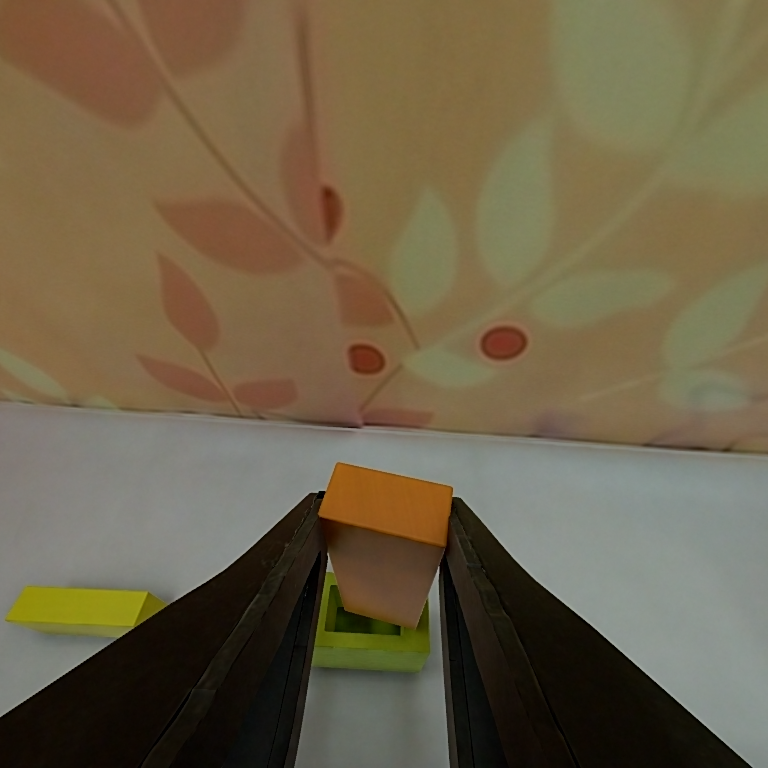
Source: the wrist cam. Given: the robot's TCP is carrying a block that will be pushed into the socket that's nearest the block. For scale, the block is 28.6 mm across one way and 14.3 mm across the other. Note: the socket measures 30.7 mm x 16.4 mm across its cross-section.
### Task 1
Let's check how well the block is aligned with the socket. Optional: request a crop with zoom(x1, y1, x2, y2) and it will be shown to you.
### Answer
zoom(260, 460, 480, 680)
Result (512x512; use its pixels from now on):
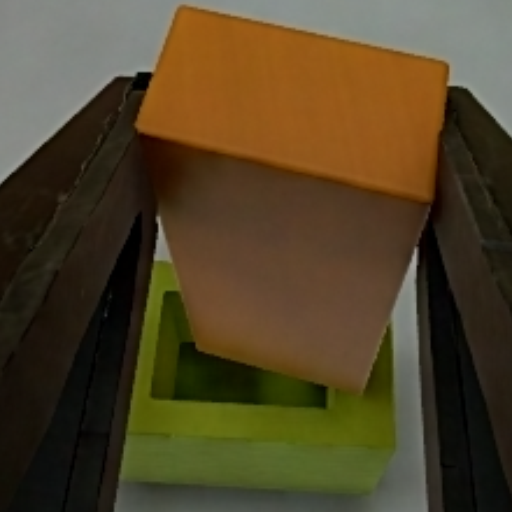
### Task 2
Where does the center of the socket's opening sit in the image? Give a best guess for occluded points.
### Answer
(245, 347)
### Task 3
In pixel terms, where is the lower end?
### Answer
(287, 326)
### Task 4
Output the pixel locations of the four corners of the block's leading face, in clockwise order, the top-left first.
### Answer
(219, 262), (376, 302), (362, 396), (195, 350)
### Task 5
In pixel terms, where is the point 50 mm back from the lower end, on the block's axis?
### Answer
(291, 228)
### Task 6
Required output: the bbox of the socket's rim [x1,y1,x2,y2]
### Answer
[149, 290, 335, 409]
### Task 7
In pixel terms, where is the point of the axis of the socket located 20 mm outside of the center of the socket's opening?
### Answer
(242, 314)
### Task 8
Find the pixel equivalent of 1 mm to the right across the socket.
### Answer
5.8
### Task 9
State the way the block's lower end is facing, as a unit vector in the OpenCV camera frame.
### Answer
[-0.01, 0.68, 0.73]
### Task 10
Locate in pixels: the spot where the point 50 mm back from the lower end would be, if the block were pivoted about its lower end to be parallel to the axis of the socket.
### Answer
(290, 220)
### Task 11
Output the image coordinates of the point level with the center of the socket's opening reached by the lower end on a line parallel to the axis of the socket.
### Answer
(287, 330)
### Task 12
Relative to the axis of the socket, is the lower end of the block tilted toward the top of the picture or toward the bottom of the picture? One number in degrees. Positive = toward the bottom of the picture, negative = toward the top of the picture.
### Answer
-1
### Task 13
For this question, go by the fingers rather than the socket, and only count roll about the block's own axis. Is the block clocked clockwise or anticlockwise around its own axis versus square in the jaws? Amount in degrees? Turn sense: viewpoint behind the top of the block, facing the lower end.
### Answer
Clockwise, 10 deg
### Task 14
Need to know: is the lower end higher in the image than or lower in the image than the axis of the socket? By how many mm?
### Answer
Higher, 2.6 mm
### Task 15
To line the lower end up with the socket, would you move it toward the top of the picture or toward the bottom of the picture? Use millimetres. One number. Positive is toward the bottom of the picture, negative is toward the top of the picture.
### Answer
2.6
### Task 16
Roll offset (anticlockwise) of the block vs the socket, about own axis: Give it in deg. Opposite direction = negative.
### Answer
-11
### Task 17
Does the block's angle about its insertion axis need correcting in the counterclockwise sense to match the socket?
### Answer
Yes.
